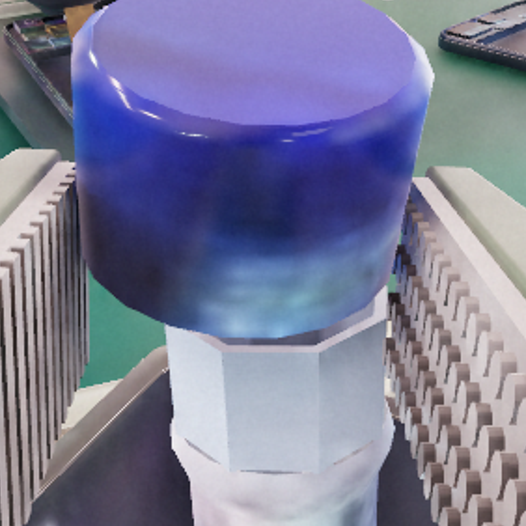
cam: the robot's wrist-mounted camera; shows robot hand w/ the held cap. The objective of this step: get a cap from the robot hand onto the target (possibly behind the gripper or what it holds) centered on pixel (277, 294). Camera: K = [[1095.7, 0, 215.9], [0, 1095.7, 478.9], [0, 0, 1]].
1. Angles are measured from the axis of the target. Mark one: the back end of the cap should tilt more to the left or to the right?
left
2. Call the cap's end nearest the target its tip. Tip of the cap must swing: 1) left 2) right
2
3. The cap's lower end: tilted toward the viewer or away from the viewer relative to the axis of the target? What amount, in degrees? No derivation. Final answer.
away, 8.5 degrees
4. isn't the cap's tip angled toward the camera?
no
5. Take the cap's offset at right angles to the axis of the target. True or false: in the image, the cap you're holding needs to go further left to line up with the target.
False
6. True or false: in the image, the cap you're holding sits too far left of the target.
True
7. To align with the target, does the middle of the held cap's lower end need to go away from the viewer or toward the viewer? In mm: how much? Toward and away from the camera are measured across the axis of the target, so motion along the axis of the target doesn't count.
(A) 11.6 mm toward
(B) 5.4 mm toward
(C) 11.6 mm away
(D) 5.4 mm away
C
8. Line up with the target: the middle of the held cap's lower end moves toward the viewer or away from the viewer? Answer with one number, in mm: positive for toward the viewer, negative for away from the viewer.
-11.6
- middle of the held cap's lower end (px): (237, 236)
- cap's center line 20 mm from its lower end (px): (252, 58)
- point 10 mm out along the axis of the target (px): (275, 219)
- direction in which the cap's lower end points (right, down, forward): [-0.06, 0.68, 0.73]
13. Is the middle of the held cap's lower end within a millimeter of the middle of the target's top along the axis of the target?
no
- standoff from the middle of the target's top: 13.9 mm
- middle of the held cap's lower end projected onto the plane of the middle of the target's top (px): (243, 345)
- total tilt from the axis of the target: 10.9 degrees
